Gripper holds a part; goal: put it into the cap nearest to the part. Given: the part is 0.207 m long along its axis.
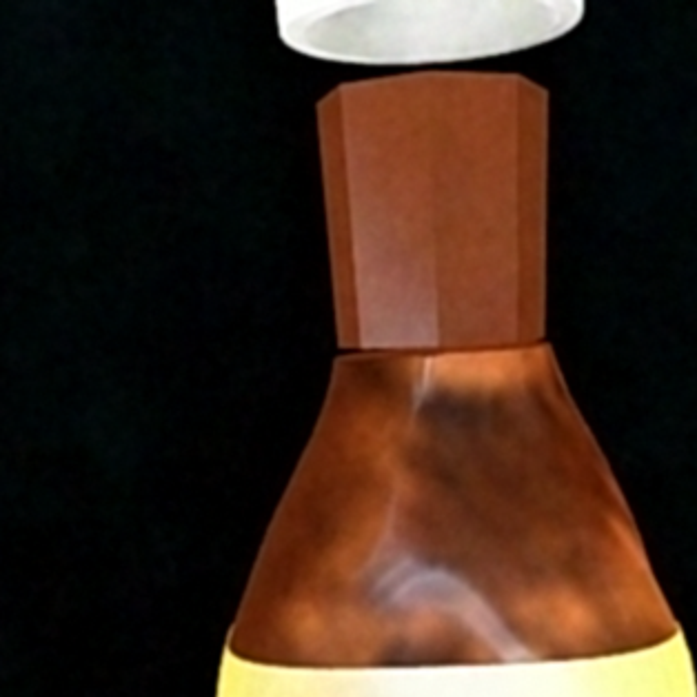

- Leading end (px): (431, 96)
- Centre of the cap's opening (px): (430, 30)
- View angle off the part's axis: 81 degrees

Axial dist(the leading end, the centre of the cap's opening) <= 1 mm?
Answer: No
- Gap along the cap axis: 4.8 mm
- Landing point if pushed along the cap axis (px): (428, 34)
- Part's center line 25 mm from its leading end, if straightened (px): (445, 375)

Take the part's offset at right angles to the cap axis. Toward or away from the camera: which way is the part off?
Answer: Away from the camera

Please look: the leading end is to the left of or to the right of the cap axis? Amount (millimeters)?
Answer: 0.2 mm left
